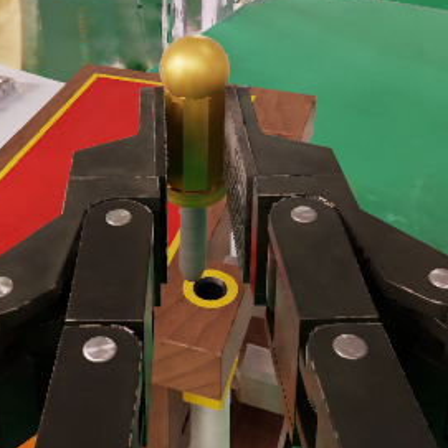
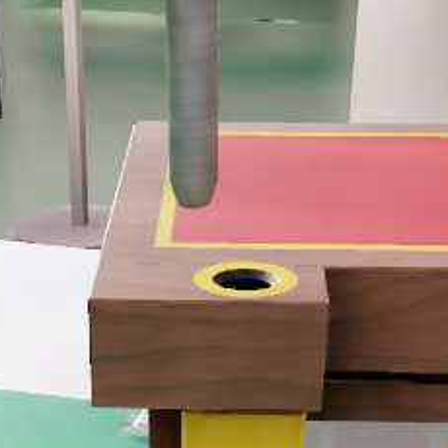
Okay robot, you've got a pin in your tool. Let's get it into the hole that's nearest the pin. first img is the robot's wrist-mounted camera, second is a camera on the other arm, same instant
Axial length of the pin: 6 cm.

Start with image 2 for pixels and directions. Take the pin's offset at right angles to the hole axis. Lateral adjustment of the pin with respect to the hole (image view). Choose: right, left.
Right

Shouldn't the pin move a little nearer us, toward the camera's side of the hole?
Yes

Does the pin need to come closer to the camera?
Yes.

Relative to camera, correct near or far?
Near
